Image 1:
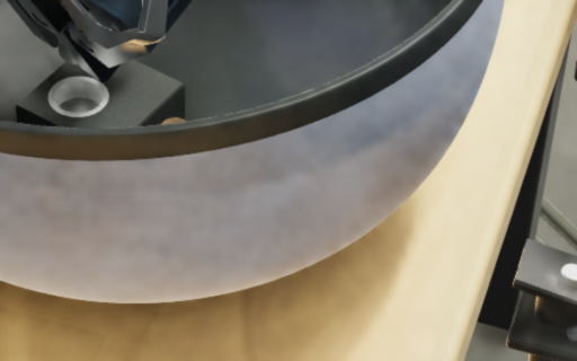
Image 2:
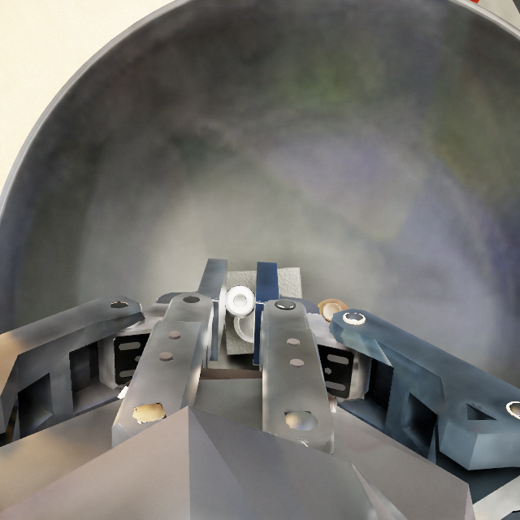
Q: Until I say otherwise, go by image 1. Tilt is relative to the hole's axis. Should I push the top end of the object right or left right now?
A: Left

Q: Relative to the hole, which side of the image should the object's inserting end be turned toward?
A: Right

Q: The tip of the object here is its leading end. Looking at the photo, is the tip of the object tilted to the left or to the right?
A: To the left.

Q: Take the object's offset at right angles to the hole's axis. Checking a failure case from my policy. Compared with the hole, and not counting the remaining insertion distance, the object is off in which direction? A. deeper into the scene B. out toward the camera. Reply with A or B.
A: A

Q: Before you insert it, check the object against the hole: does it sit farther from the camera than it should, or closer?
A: Farther

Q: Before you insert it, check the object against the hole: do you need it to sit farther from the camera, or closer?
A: Closer

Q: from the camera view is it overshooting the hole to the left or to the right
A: to the right

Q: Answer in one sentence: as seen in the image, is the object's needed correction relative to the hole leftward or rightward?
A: Its needed correction is leftward.
